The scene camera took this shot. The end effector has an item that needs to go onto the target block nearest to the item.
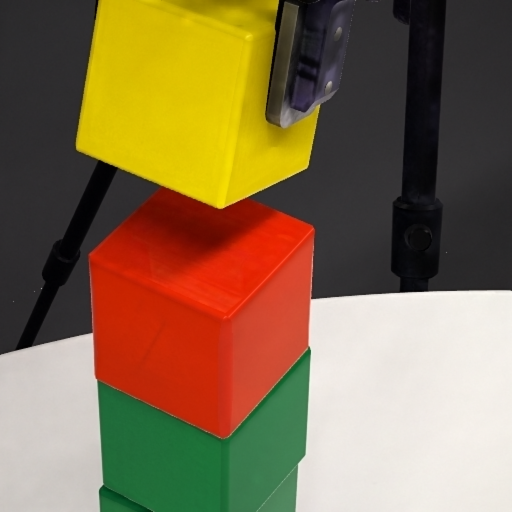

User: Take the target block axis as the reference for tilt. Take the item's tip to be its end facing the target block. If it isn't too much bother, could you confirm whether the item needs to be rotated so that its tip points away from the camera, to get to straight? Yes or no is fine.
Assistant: Yes
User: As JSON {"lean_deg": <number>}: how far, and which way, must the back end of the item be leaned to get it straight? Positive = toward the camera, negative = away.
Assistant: {"lean_deg": 16}
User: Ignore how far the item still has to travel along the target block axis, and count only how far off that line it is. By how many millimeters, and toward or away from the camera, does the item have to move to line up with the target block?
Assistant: 5 mm toward the camera.
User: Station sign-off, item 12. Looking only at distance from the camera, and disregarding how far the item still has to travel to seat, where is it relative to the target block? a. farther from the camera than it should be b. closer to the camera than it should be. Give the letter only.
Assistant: a
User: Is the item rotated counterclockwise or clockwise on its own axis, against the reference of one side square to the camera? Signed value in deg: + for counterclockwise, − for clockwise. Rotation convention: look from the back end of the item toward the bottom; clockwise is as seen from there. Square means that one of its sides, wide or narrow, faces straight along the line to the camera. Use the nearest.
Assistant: -29
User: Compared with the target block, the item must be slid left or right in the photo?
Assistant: Right
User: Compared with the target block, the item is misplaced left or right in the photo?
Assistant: Left
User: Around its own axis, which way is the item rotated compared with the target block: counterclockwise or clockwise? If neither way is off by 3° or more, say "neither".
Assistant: neither
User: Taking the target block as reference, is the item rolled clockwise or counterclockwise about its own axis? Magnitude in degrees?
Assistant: 0°
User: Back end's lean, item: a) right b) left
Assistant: a
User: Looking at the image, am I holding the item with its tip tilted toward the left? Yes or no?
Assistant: Yes
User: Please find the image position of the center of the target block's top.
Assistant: (202, 238)
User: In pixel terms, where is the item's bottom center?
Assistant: (192, 160)
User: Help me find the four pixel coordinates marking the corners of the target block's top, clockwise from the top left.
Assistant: (84, 253), (179, 167), (317, 224), (228, 317)
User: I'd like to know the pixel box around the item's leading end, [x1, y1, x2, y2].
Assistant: [71, 114, 309, 211]
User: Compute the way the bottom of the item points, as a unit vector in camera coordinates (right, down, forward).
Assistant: [-0.18, 0.90, 0.40]
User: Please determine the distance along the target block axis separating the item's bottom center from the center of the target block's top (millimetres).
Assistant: 26 mm
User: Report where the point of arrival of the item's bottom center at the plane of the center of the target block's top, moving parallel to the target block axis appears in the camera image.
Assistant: (193, 228)
